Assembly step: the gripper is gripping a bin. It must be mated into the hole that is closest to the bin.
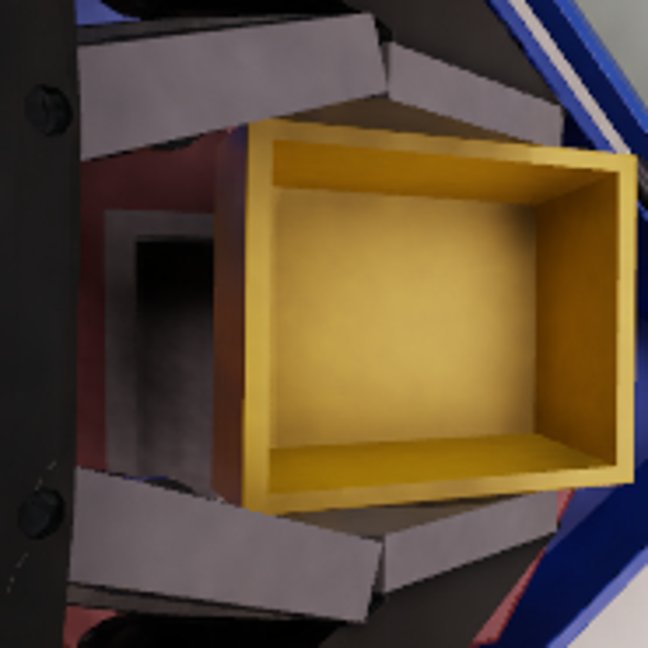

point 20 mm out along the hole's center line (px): (363, 397)
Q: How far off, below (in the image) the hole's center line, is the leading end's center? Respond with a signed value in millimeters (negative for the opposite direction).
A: -12
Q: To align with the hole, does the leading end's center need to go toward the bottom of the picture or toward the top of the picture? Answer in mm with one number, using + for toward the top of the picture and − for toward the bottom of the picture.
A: -12
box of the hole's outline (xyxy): [134, 234, 485, 569]
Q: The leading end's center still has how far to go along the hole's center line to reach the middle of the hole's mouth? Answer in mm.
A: Unclear from nearly end-on: probably 17 to 39 mm. A side view would help.
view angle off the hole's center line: 14 degrees
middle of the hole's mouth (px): (326, 392)
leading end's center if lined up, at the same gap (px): (374, 399)
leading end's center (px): (404, 318)
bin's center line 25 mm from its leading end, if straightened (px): (466, 317)
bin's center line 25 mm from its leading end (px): (453, 317)
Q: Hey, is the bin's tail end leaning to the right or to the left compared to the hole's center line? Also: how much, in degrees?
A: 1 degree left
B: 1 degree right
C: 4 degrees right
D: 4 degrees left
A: D
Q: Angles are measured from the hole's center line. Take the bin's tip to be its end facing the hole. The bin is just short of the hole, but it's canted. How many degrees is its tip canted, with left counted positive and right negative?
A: -4°
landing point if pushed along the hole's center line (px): (354, 318)
